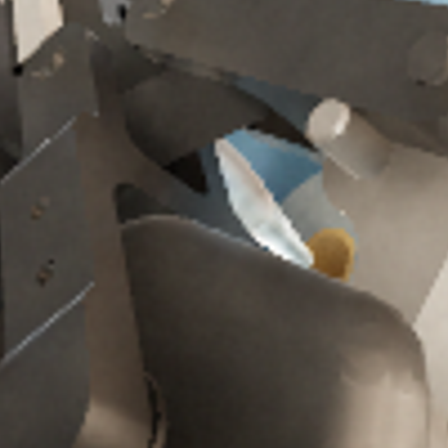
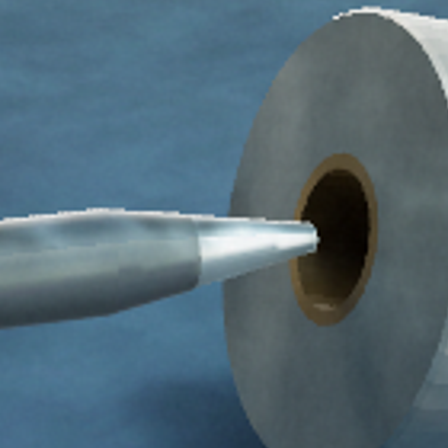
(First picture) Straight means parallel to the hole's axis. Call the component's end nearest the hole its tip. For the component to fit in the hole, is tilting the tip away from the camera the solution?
Yes
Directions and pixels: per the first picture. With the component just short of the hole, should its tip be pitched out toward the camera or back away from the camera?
Back away from the camera
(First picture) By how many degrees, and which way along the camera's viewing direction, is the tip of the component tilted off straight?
11° toward the camera
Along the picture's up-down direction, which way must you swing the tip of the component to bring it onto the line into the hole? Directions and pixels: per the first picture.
Upward
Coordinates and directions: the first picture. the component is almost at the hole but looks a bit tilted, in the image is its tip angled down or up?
its tip is angled down.
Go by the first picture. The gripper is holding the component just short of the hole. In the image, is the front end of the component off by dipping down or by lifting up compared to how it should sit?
down
